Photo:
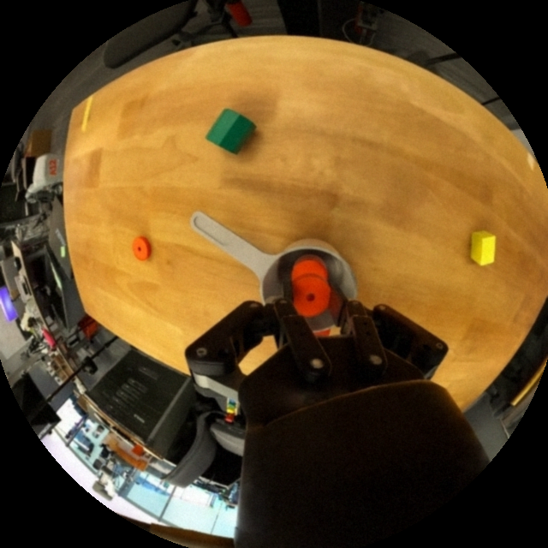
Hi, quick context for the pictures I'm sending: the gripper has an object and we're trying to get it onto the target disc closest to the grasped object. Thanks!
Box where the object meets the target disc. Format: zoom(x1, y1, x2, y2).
zoom(240, 240, 340, 340)
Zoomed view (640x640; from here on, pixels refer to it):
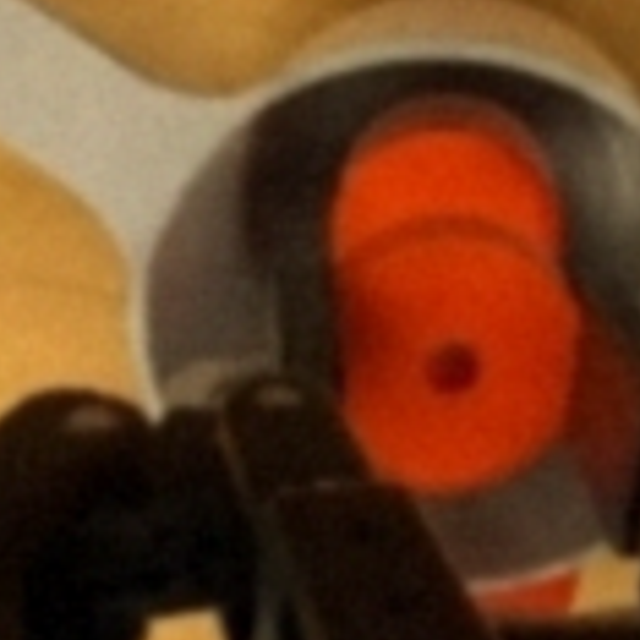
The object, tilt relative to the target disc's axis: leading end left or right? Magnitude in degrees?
Left, 10°
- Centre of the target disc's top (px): (446, 239)
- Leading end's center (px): (440, 338)
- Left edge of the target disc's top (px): (329, 229)
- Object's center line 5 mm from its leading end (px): (445, 355)
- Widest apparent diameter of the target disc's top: 232 px
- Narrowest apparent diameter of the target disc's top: 213 px
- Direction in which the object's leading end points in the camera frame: [0.02, -0.36, 0.93]
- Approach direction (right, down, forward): [0.20, -0.38, 0.90]
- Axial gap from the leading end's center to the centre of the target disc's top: 34.1 mm
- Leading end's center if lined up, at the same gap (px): (437, 337)
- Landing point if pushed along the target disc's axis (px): (448, 239)
